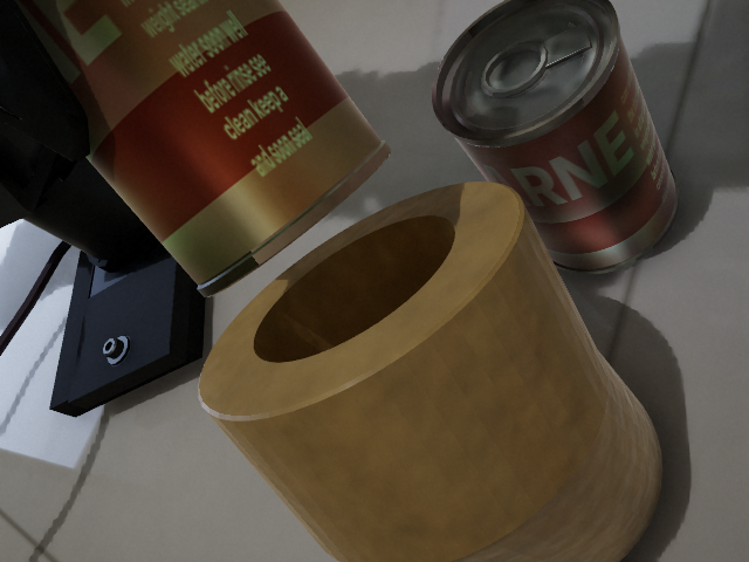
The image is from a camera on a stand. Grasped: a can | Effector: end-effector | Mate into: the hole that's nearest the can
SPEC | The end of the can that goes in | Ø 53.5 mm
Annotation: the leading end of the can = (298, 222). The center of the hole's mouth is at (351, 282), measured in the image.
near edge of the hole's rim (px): (378, 322)
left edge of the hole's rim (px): (253, 347)
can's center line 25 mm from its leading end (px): (226, 132)
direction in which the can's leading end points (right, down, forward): [0.60, 0.76, 0.24]
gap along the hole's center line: 19.4 mm
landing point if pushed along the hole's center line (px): (342, 288)
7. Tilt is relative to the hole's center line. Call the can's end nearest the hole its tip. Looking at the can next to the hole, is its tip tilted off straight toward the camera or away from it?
Its tip is tilted off toward the camera.
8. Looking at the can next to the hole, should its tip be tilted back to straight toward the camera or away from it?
Its tip should be tilted back away from the camera.
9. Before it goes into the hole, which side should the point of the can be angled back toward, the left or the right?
It should be angled back toward the left.
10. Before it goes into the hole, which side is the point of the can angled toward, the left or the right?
It's angled toward the right.
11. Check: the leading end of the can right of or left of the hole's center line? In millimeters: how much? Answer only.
2.4 mm left
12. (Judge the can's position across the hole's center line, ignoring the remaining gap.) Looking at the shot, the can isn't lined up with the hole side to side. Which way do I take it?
Right
